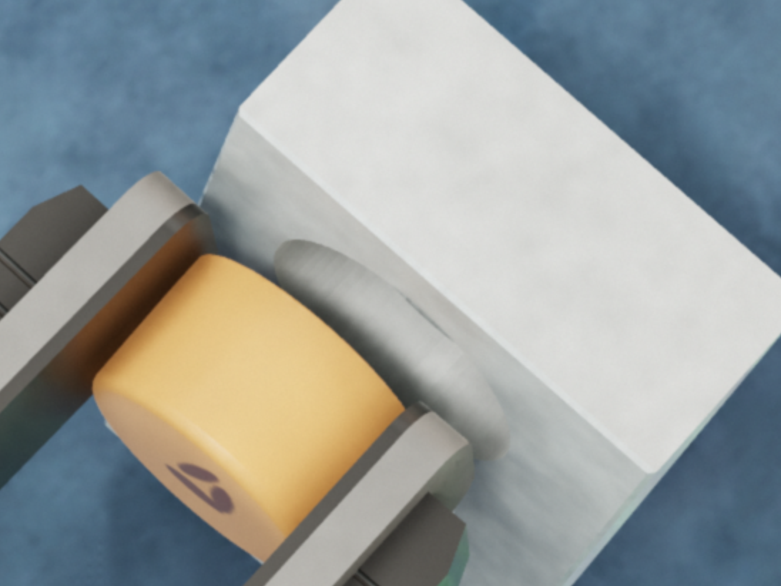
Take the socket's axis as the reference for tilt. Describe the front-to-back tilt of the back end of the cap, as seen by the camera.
Leaning away from the camera
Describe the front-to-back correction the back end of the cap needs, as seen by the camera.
Leaning toward the camera
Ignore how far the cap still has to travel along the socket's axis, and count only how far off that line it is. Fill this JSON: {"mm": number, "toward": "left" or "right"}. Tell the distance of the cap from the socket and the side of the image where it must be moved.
{"mm": 5.9, "toward": "right"}
